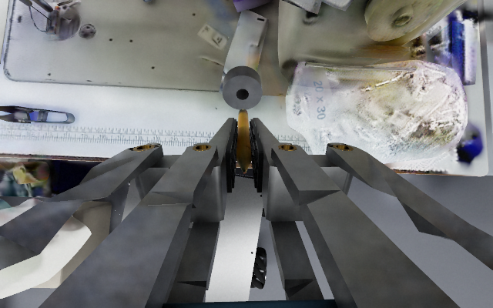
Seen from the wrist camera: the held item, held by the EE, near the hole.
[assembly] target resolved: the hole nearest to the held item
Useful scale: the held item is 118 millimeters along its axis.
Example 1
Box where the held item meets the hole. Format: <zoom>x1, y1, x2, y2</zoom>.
<zoom>190, 50, 290, 150</zoom>
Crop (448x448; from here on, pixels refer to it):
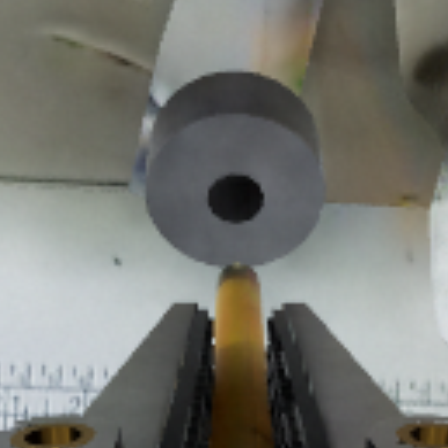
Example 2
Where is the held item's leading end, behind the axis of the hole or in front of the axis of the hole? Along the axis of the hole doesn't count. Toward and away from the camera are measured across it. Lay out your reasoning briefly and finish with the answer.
Leading end at (238, 283), hole at (235, 199)
Gap along the axis ≈ 23.8 mm
Pushed straight in, it lands at (237, 226)
Its miss has a component of 27.3 px away from the viewer
Scale that way ≈ 3.02 px/mm
Offset = 27.3 / 3.02 = 9.0 mm
=> behind
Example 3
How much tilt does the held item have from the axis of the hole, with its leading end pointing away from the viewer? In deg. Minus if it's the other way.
26
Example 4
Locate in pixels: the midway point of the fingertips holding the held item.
(240, 364)
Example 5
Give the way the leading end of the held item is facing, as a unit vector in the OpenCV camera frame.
[-0.03, -0.50, 0.87]
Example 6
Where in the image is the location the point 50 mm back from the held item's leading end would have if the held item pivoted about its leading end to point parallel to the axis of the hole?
(240, 433)
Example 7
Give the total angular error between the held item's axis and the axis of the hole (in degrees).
26°
